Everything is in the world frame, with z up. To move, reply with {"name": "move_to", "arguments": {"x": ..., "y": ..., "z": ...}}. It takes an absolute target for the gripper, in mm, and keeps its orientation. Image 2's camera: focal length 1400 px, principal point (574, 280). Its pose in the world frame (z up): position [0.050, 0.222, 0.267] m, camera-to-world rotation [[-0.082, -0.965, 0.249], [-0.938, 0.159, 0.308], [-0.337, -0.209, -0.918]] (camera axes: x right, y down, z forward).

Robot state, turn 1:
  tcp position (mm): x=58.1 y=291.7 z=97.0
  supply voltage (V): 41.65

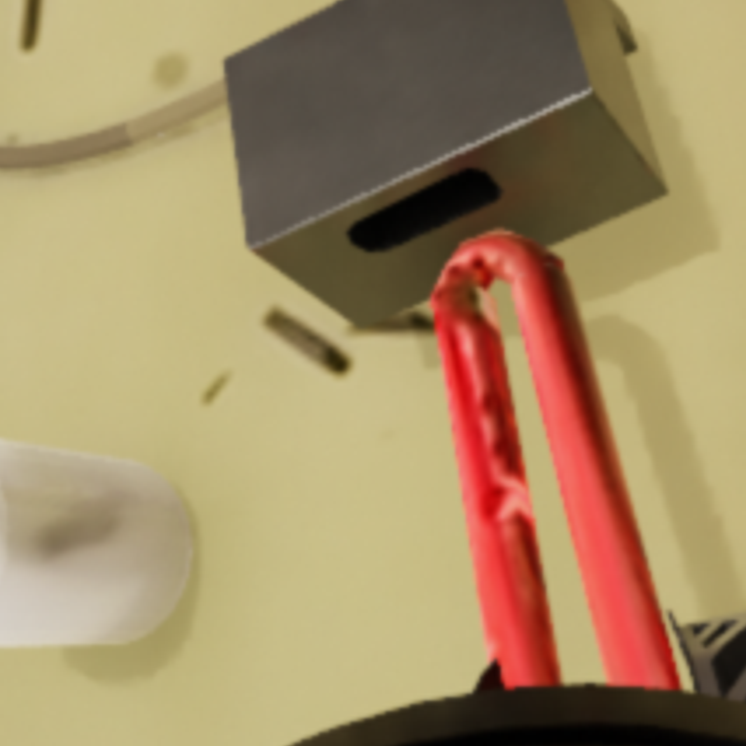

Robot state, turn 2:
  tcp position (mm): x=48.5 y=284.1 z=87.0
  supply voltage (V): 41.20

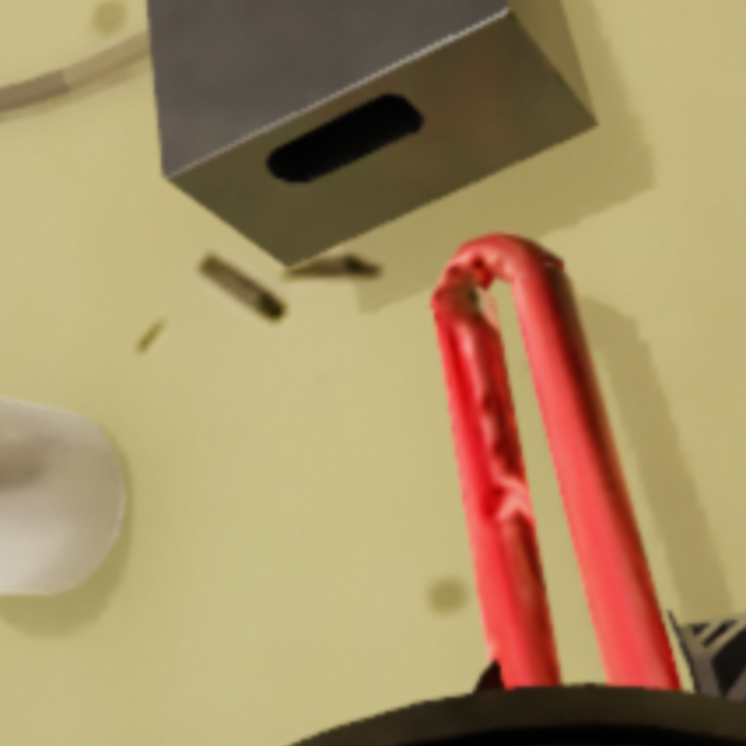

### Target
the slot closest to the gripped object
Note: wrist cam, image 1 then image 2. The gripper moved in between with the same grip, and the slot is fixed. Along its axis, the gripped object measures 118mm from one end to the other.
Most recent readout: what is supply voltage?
41.20 V

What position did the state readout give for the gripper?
x=48.5 y=284.1 z=87.0
